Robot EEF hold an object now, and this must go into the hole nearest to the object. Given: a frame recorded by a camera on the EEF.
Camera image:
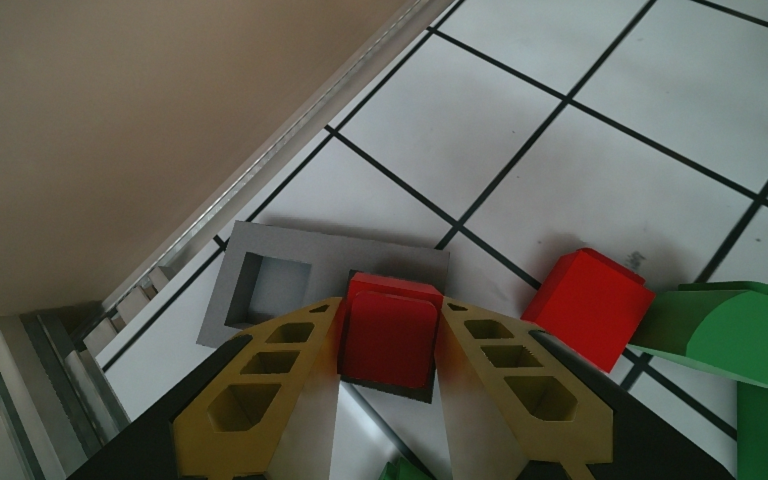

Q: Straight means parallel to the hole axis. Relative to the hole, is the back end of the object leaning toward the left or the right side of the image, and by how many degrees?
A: Toward the right side, 8 degrees

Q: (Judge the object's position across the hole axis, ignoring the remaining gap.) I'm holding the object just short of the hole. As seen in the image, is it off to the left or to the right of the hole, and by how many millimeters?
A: To the right, 4 mm

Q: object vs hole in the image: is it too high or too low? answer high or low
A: high

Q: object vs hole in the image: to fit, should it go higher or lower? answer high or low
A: low

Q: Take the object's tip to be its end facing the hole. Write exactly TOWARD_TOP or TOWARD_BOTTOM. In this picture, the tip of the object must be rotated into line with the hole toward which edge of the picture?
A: TOWARD_BOTTOM
